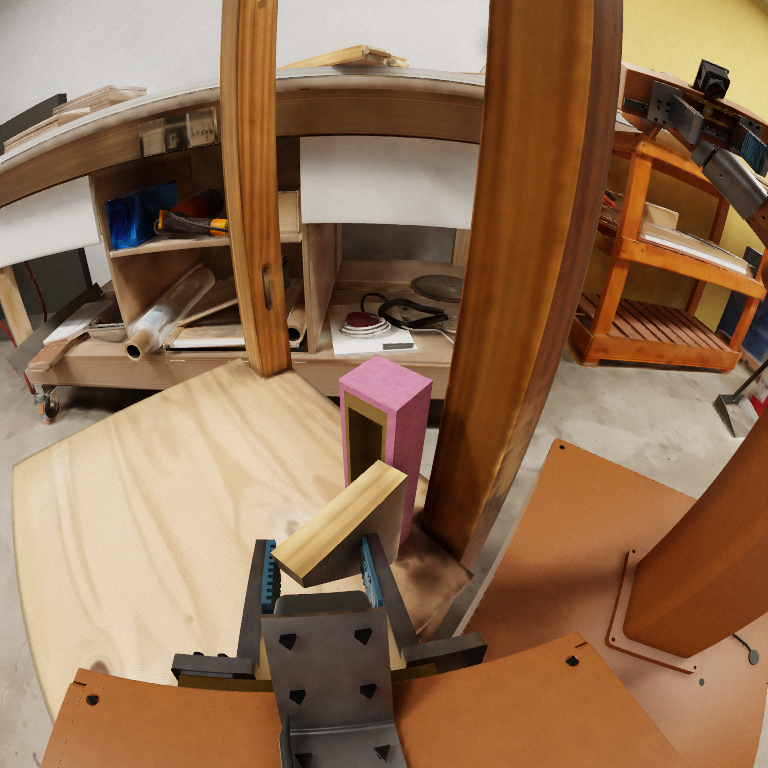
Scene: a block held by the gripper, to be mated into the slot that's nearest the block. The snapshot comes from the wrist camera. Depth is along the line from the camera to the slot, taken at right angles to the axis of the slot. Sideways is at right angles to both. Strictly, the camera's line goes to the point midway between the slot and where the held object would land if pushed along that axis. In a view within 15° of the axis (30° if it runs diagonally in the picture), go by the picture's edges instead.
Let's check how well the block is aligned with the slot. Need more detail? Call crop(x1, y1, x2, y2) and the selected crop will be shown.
crop(260, 320, 570, 630)
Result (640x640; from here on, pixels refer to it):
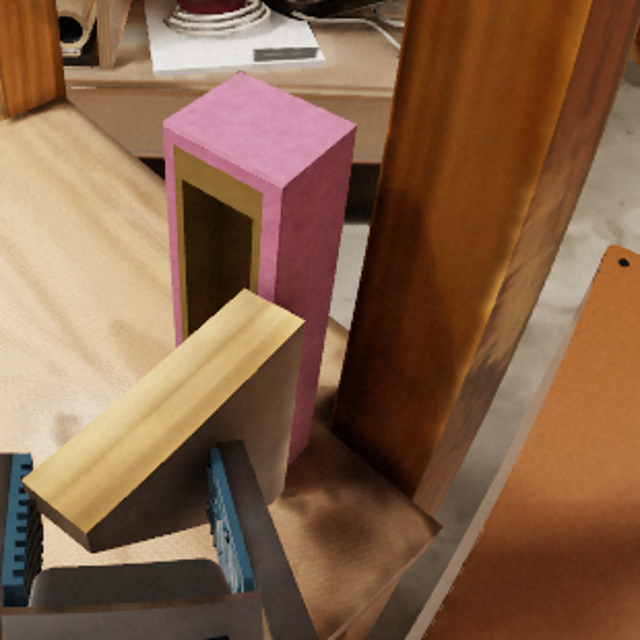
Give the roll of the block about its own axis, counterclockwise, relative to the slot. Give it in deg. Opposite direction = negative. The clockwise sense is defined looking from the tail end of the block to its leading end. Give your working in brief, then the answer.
Across its leading end, its midline runs from [239, 387] to [293, 417]
Matched to the slot, that would run from [240, 386] to [292, 418]
So it's rolled about 2° counterclockwise
=> 2
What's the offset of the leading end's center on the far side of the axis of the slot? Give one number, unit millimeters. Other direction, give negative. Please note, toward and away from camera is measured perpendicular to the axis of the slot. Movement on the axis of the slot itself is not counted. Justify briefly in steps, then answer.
Leading end at [266, 402], slot at [216, 309]
Gap along the axis ≈ 5.6 mm
Pushed straight in, it lands at [278, 389]
Its miss has a component of 12.9 px away from the camera
Scale that way ≈ 1.72 px/mm
Offset = 12.9 / 1.72 = 7.5 mm
=> 7.5
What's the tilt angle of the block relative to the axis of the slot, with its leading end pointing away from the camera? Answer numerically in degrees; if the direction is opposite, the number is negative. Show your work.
If it were straight, the block would be seen about 63° from end-on
It's seen about 58° from end-on
Its tail end leans 63 - 58 = 5° toward the camera, so its leading end points away from the camera
=> 5
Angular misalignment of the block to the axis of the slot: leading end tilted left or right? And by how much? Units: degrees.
0°
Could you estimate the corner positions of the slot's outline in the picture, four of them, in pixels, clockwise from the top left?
[182, 178], [253, 219], [244, 411], [190, 374]
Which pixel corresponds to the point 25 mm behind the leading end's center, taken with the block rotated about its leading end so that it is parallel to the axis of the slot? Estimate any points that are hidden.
[208, 461]
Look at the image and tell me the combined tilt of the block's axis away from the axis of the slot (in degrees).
4°
